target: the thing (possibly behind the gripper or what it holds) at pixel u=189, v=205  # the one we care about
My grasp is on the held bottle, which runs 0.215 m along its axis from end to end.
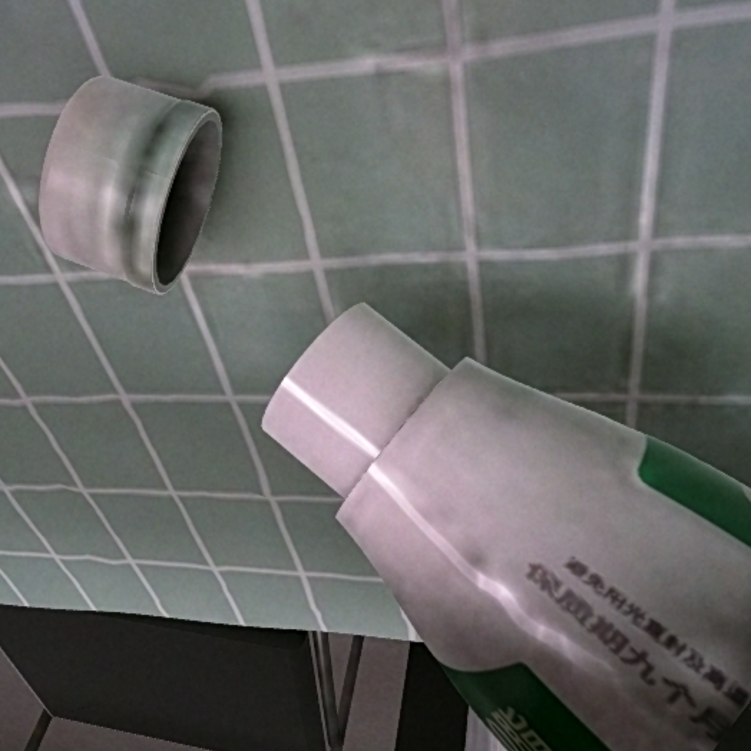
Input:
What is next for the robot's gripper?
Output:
Tilt the held bottle's rear end 19° toward the top of the picture and 14° to the far side, pivoting on its leading end. Move the held bottle 21.4 mm toward the top of the picture and 13.0 mm to the far side. Then push it straight in.
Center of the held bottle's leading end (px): (315, 367)
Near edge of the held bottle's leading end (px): (296, 361)
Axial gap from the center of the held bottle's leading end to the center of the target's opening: 34.6 mm
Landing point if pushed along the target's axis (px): (139, 306)
